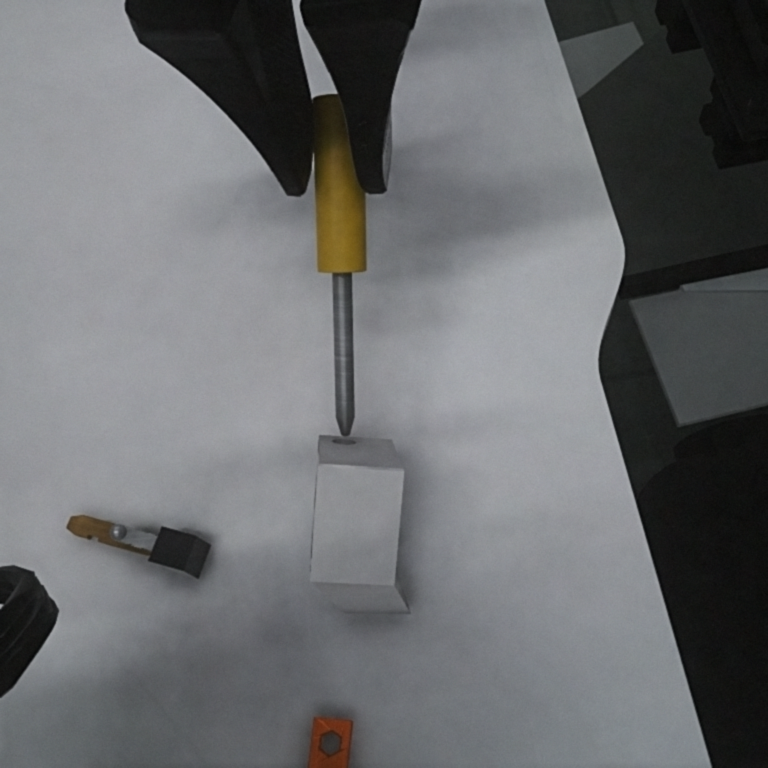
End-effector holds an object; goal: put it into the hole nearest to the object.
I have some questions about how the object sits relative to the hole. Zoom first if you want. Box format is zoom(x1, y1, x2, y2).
zoom(290, 370, 390, 470)
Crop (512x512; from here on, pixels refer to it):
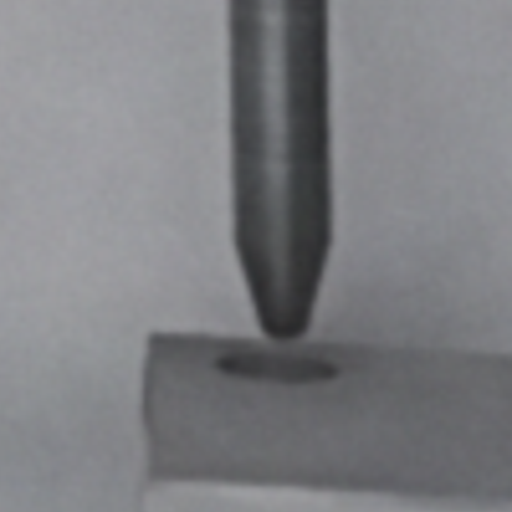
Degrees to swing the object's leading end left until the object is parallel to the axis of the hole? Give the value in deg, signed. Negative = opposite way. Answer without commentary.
5.4
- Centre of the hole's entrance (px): [278, 367]
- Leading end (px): [284, 335]
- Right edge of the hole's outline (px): [340, 372]
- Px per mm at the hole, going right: 16.4
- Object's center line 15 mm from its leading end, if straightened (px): [302, 94]
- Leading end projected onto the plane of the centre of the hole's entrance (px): [282, 362]
